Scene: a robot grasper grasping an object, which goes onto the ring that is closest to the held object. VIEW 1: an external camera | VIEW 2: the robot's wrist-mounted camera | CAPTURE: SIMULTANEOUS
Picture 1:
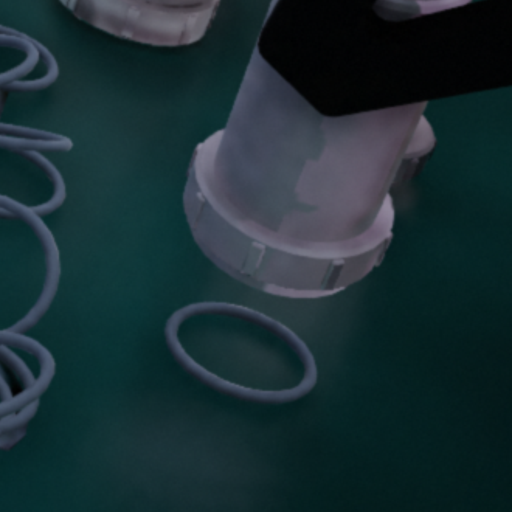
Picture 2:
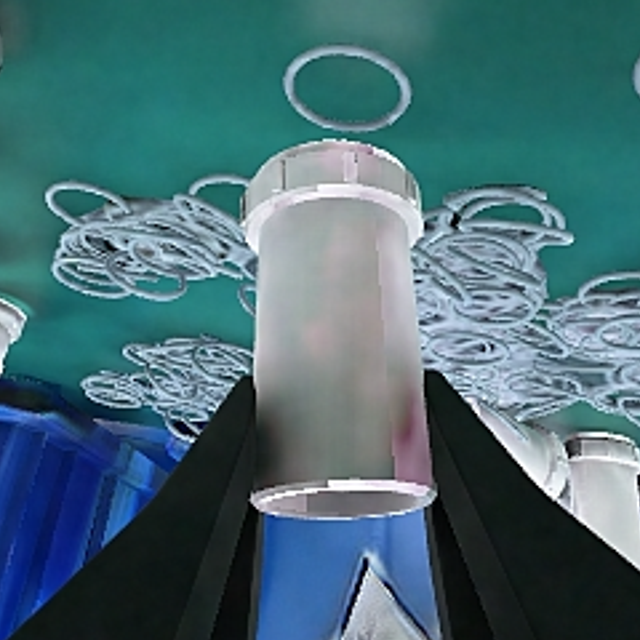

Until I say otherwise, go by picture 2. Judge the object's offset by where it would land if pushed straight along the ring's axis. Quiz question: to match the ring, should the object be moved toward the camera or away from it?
Toward it
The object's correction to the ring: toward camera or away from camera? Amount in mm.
Toward camera, 1.7 mm.
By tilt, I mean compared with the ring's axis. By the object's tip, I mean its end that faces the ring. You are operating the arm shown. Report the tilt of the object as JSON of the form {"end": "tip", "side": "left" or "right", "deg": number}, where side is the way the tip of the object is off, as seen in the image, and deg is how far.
{"end": "tip", "side": "left", "deg": 9}
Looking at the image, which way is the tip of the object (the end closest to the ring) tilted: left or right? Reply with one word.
left
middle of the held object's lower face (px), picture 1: (274, 238)
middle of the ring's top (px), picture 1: (242, 347)
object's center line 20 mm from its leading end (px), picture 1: (317, 133)
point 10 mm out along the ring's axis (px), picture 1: (264, 293)
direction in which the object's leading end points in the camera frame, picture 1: [-0.22, 0.70, 0.67]
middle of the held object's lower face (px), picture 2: (331, 182)
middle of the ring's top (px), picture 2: (346, 93)
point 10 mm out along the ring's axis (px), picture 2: (339, 135)
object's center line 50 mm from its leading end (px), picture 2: (343, 501)
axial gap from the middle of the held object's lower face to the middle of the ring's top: 19.1 mm
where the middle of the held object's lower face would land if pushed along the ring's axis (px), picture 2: (344, 99)
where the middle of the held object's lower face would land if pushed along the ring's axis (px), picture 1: (232, 342)
